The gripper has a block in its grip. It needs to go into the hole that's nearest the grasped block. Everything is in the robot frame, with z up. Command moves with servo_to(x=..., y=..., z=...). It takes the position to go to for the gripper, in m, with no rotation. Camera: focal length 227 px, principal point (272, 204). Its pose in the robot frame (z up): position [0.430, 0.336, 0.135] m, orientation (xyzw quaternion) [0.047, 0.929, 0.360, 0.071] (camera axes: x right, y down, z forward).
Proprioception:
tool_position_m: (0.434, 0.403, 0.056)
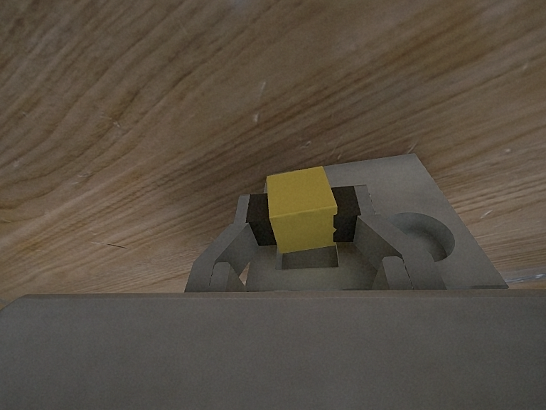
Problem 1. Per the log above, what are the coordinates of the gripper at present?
(0.434, 0.403, 0.056)
